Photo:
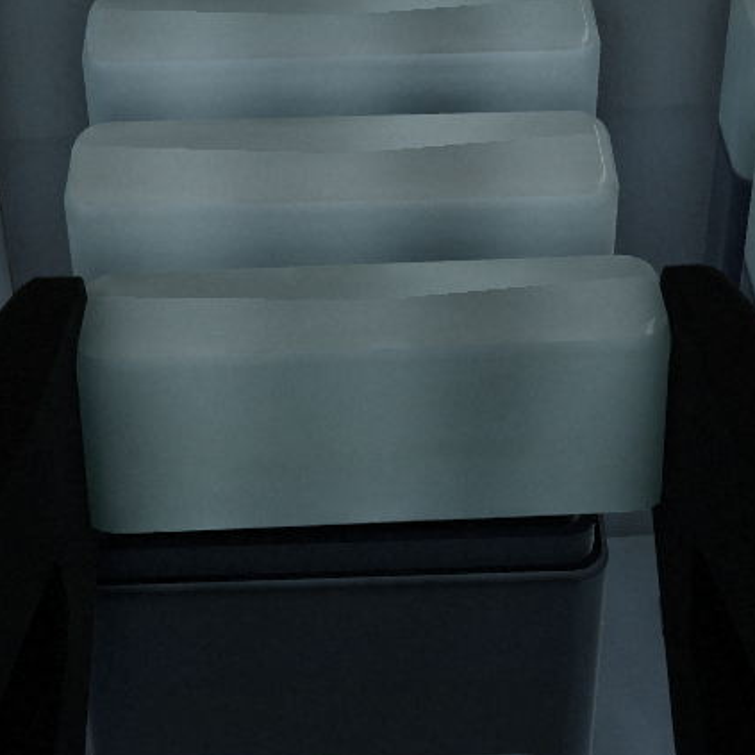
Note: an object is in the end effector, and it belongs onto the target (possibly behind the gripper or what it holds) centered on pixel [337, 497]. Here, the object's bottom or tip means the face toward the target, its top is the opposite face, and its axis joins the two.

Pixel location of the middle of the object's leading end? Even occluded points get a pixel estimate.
[375, 476]
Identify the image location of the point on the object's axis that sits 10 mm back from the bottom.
[372, 330]
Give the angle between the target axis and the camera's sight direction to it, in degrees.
40.4°
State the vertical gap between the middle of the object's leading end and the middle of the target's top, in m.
0.006 m
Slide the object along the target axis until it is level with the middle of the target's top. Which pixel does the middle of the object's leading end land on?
[376, 541]
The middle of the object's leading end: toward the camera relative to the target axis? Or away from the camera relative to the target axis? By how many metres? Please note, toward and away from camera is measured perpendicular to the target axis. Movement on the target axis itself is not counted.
Toward, 0.003 m
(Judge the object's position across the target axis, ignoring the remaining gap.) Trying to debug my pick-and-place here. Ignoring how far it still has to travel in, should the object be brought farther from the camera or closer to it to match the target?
Farther
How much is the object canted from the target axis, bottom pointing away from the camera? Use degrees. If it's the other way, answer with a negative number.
-8.5
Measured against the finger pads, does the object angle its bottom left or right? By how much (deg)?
Right, 0.6°
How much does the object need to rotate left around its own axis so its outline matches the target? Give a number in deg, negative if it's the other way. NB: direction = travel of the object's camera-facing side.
0.5
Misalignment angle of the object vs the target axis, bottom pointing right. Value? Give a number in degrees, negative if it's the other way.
0.8
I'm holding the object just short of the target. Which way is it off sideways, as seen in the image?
Right.
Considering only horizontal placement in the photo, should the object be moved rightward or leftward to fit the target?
It should be moved leftward.
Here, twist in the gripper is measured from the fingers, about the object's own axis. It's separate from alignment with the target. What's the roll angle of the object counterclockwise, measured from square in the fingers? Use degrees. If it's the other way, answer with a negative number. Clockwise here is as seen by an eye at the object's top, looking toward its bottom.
1.0
